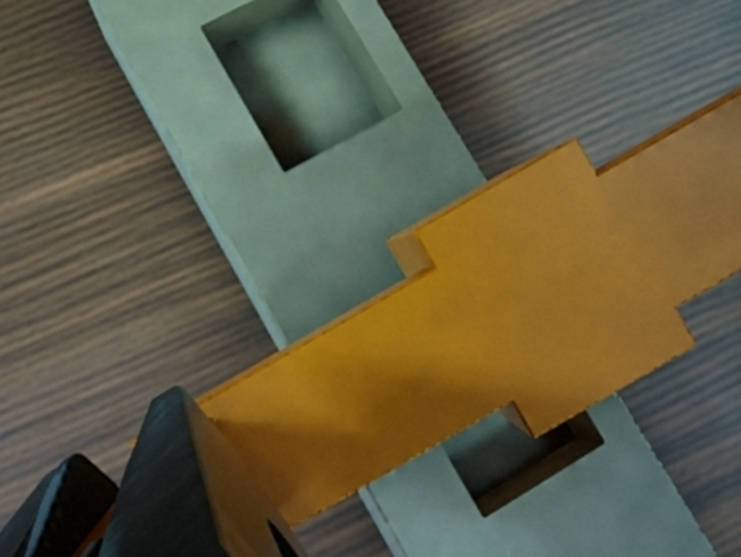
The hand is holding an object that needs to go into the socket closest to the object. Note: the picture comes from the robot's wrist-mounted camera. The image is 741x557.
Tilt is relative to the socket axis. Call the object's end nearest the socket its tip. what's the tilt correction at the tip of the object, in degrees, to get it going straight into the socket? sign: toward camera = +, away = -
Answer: +5°

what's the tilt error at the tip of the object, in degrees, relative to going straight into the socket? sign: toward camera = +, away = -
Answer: -5°

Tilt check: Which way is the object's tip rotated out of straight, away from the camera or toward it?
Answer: The tip is rotated 5° away from the camera.

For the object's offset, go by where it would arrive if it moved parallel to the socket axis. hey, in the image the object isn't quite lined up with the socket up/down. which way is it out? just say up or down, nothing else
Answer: up

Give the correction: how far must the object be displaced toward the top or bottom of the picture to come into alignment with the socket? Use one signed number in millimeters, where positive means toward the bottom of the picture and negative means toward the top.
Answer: +17.8 mm

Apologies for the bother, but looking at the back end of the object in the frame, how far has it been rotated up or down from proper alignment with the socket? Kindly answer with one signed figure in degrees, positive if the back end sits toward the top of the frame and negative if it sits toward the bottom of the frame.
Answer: -8°
